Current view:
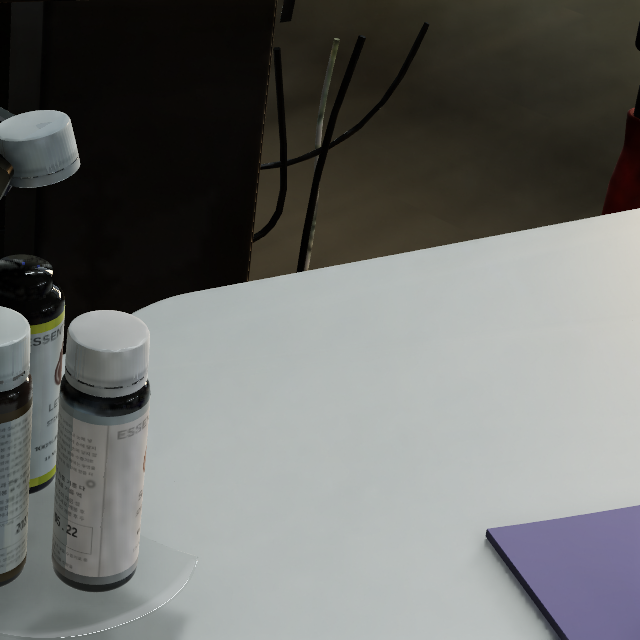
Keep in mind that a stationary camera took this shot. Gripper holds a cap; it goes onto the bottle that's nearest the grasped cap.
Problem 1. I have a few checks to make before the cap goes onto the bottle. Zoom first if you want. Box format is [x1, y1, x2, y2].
[0, 70, 280, 350]
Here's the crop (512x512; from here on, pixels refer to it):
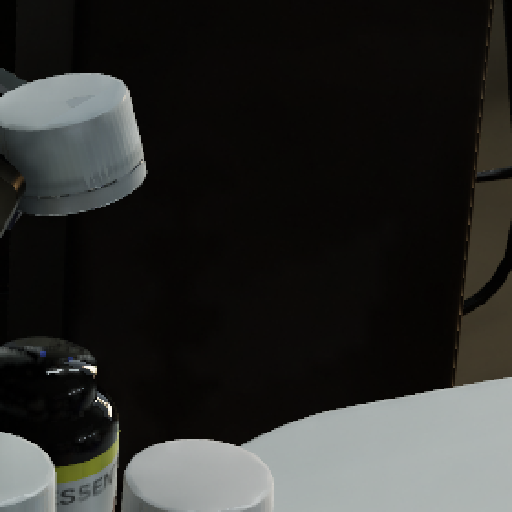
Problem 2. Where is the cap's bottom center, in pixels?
[75, 184]
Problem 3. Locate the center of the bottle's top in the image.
[42, 363]
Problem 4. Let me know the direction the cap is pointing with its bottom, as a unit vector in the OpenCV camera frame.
[0.13, 0.87, 0.47]
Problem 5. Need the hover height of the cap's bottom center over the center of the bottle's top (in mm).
26
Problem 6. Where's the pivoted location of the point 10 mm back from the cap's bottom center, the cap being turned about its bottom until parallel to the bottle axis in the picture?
[78, 124]
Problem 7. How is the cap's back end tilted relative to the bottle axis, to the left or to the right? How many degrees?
13° left
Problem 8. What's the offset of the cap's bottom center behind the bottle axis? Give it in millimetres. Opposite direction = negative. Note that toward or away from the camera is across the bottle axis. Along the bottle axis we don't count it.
8
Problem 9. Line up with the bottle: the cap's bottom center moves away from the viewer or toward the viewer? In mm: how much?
8 mm toward
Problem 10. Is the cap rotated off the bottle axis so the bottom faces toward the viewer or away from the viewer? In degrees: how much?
4° toward
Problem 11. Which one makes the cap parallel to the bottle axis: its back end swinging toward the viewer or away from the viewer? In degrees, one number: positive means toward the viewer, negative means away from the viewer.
4
